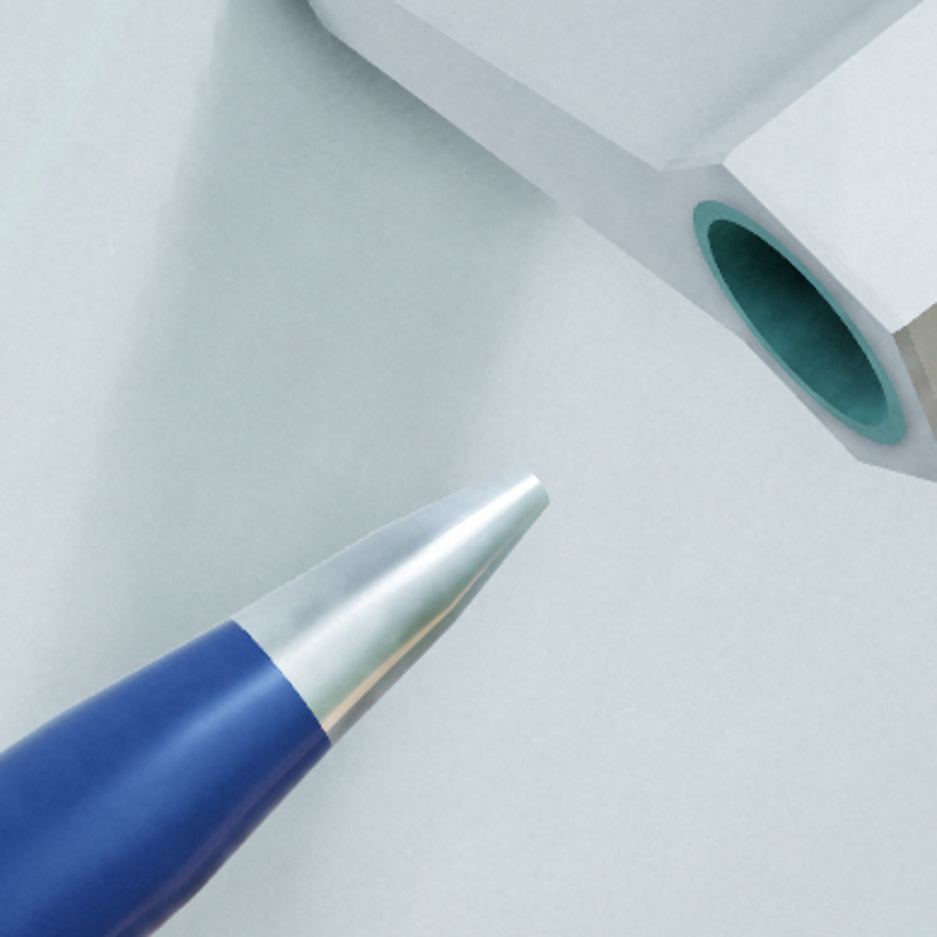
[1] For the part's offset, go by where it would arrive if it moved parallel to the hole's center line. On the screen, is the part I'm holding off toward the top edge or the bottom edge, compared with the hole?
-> top

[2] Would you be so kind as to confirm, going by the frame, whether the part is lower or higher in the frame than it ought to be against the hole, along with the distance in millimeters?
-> Higher, 1.5 mm

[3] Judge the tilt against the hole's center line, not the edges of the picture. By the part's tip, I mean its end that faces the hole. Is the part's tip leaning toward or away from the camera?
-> It's leaning away from the camera.

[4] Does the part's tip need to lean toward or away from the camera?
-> It needs to lean toward the camera.

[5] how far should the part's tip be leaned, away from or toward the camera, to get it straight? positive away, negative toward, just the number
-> -10°
